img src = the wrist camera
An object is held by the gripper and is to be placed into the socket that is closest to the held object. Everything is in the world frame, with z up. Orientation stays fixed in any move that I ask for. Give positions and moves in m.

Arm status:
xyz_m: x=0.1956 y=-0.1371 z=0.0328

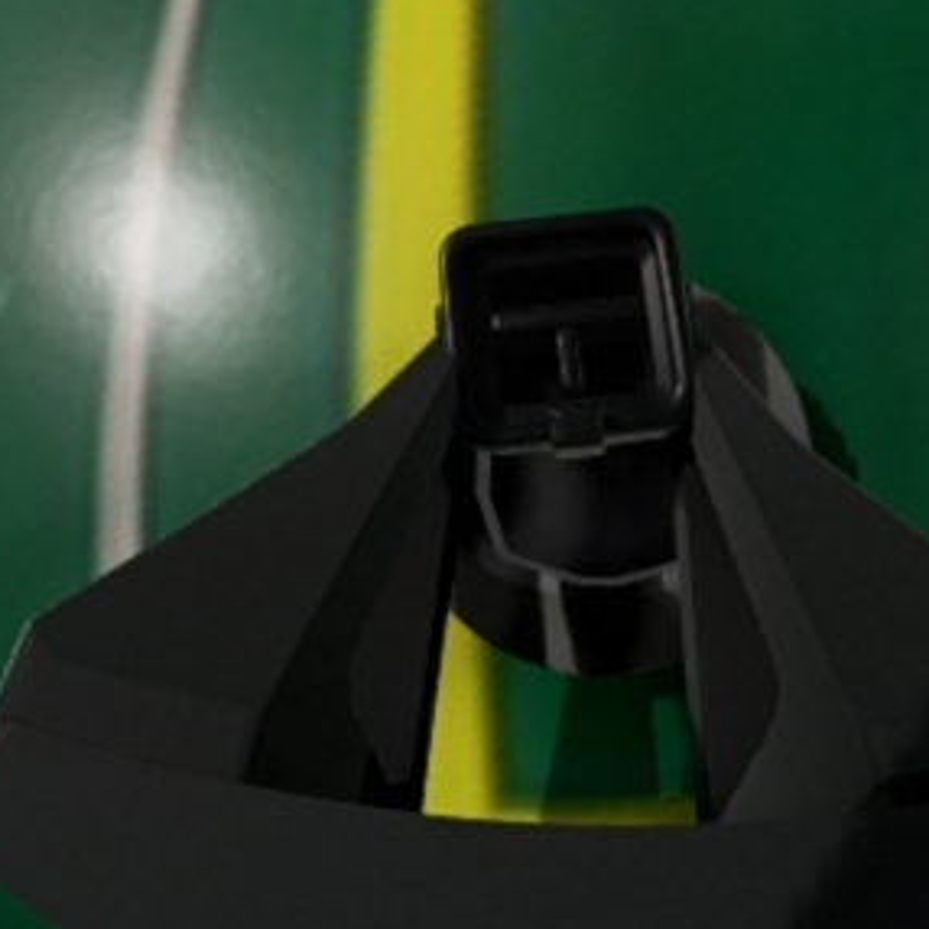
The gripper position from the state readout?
x=0.1956 y=-0.1371 z=0.0328
